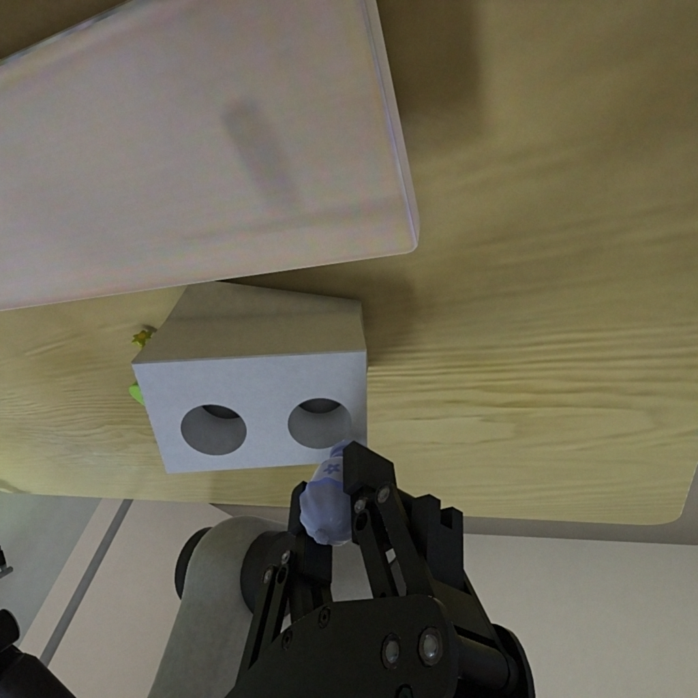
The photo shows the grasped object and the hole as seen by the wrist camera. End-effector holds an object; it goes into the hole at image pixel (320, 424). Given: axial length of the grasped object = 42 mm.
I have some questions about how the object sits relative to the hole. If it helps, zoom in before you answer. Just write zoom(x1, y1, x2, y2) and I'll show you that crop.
zoom(180, 360, 470, 650)
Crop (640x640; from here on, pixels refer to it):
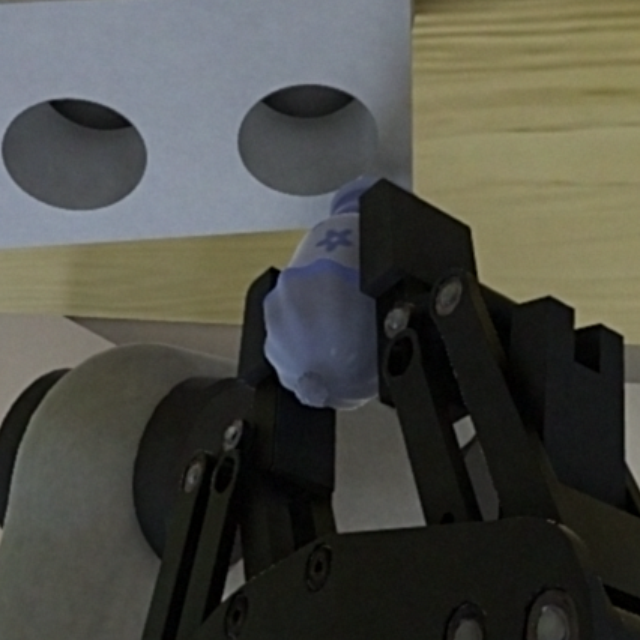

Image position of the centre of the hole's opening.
(308, 142)

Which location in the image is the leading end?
(381, 222)

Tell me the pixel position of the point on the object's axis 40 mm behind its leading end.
(310, 389)

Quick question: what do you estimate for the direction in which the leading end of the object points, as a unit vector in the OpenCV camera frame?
[0.26, -0.35, 0.90]

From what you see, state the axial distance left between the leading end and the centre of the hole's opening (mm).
12 mm

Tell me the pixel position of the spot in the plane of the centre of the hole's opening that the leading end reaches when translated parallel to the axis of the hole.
(377, 179)

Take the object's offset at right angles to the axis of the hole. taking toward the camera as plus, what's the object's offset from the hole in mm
-10 mm

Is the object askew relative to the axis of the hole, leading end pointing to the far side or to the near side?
far side

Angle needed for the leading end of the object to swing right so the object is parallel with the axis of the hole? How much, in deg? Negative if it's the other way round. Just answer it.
-18.6

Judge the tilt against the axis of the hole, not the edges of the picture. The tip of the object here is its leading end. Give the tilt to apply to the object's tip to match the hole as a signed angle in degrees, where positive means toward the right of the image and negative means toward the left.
-18.6°

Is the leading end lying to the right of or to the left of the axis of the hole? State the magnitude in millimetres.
right, 13 mm
